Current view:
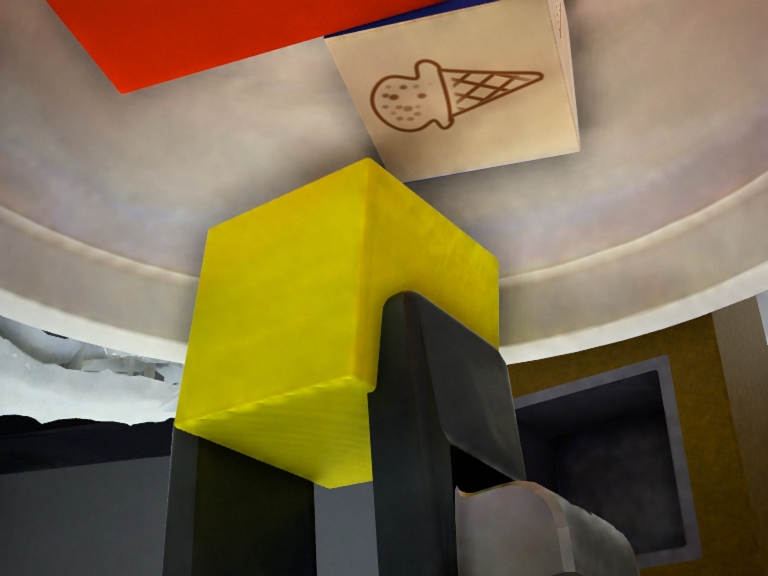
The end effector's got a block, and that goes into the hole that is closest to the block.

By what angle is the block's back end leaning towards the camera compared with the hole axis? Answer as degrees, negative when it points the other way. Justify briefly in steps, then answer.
If it were straight, the block would be seen about 43° from end-on
It's seen about 44° from end-on
Its back end leans 44 - 43 = 1° away from the camera, so its leading end points towards the camera
So: -1

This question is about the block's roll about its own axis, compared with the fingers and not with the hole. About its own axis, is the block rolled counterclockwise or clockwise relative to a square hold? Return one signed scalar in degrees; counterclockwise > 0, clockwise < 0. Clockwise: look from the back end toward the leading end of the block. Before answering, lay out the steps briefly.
Across its leading end, its midline runs from (409, 475) to (417, 286)
Square in the fingers, that would run from (425, 470) to (403, 292)
So it's rolled about 11° clockwise
So: -11

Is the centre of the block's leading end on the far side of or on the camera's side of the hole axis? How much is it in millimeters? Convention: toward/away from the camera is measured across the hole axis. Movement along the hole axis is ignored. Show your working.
Leading end at (413, 375), hole at (587, 472)
Gap along the axis ≈ 50.2 mm
Pushed straight in, it lands at (578, 466)
Its miss has a component of 10.8 px away from the camera
Scale that way ≈ 4.85 px/mm
Offset = 10.8 / 4.85 = 2.2 mm
So: Far side, 2.2 mm

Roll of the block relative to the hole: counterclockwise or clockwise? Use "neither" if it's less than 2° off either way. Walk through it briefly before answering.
Across its leading end, its midline runs from (409, 475) to (417, 286)
Matched to the hole, that would run from (414, 474) to (413, 287)
So it's rolled about 3° clockwise
So: Clockwise

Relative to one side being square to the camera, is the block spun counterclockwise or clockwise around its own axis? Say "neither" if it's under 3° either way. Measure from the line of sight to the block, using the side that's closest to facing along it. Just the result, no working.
Counterclockwise

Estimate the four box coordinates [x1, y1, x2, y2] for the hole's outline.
[507, 369, 686, 574]

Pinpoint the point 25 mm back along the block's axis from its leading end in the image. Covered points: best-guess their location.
(296, 308)

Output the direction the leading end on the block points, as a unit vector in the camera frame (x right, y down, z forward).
[0.63, 0.41, 0.67]
